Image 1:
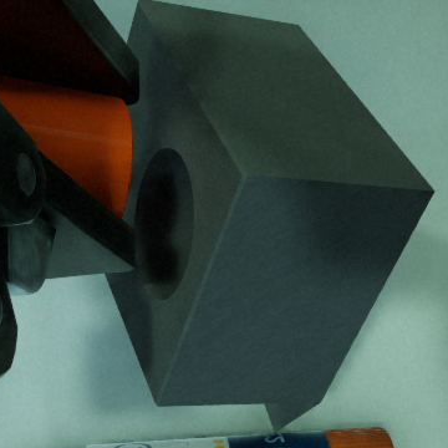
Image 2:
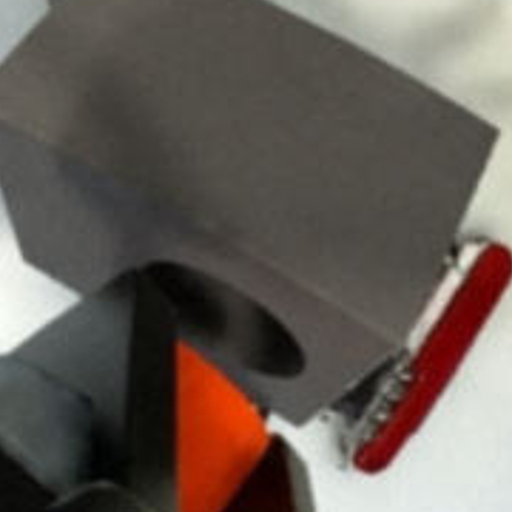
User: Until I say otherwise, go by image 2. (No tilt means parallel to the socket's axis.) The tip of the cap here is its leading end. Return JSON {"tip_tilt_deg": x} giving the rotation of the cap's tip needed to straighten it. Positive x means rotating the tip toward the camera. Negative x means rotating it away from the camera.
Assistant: {"tip_tilt_deg": 2}
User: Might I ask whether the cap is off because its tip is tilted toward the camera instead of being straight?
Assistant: No
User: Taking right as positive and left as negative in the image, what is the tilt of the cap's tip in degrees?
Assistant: 5°
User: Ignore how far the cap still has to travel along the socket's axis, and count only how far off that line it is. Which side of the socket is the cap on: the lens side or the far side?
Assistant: the lens side
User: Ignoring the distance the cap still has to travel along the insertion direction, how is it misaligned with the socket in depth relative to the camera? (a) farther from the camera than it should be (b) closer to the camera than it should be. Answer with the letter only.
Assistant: b
